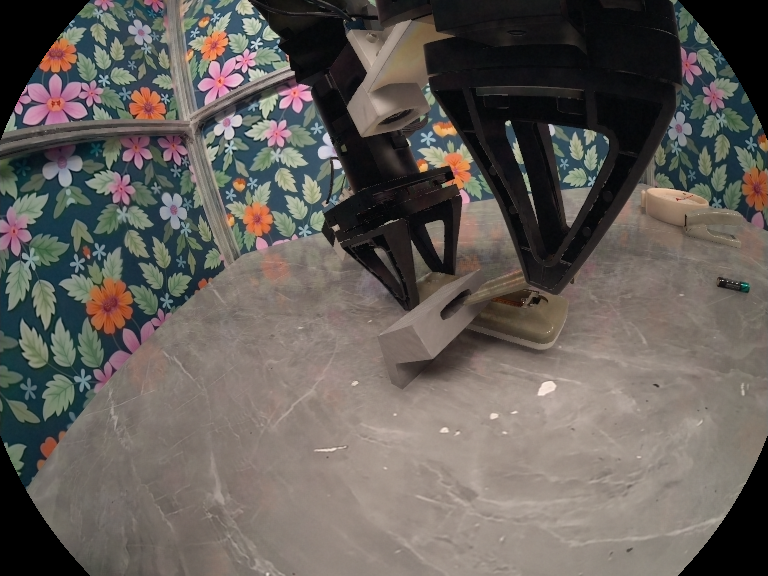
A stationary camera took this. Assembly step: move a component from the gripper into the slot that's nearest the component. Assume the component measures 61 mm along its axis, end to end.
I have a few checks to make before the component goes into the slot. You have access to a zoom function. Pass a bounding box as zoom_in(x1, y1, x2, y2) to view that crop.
zoom_in(390, 230, 540, 380)
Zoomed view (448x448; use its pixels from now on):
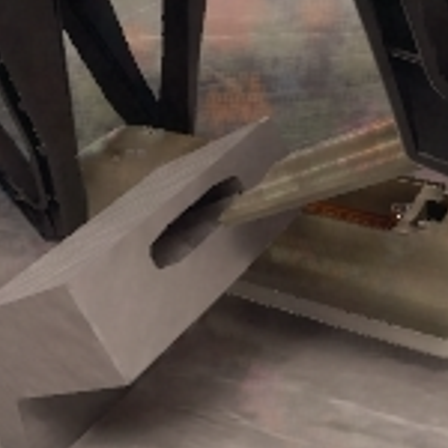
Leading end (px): (253, 191)
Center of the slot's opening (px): (200, 220)
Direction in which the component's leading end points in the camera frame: [-0.41, 0.23, 0.88]
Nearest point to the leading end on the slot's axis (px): (217, 213)
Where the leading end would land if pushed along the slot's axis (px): (236, 197)

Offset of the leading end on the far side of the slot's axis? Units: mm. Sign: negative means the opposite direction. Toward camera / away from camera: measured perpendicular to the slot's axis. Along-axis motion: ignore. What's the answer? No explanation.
10.6

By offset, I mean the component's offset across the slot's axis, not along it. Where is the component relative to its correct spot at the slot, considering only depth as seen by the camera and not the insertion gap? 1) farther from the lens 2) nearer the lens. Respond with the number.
1

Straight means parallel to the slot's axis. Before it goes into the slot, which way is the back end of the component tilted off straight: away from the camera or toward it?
The back end is tilted 3.9° toward the camera.

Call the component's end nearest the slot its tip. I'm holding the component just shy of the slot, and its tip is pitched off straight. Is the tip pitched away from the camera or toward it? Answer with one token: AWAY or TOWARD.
AWAY

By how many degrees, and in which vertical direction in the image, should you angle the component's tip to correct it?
2.3° down

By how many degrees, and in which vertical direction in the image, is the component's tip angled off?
2.3° up
